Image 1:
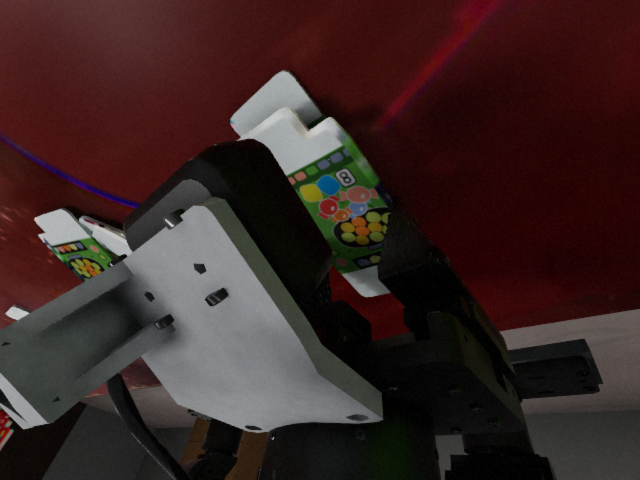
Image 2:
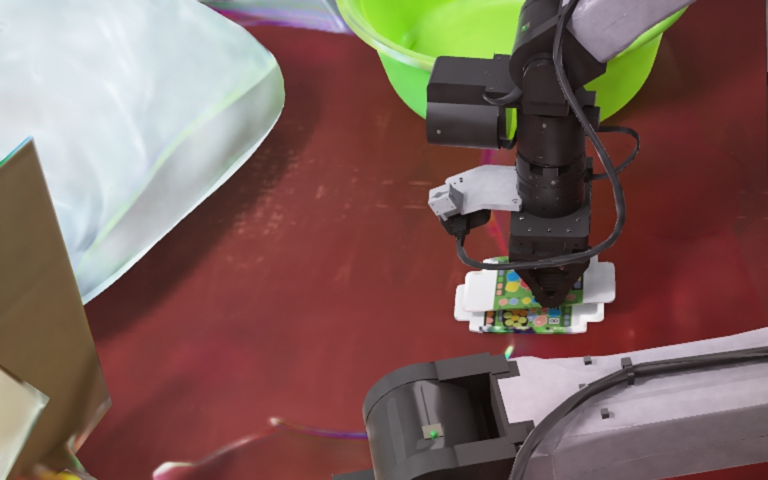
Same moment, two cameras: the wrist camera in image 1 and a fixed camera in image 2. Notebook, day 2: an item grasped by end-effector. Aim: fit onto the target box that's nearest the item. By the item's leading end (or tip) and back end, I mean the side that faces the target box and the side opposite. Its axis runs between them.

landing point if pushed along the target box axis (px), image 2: (539, 298)
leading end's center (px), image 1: (344, 217)

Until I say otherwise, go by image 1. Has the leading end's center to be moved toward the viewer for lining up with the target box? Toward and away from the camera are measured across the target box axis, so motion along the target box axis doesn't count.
no
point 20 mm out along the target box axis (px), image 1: (318, 214)
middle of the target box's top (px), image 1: (323, 193)
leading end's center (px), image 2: (538, 281)
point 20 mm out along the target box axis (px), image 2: (527, 291)
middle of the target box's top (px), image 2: (528, 307)
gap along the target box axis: 20.8 mm

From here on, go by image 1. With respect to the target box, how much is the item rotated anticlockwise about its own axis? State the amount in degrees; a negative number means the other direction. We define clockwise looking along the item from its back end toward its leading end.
1

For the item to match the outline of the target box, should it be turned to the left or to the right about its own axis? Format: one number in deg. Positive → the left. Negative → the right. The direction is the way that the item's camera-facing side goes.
-1
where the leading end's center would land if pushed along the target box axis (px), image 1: (347, 195)
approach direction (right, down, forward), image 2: [0.10, 0.74, 0.67]

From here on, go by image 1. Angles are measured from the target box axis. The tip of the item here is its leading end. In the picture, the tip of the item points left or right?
right

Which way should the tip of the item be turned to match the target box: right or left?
Left
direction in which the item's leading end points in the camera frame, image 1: [0.27, -0.69, 0.68]
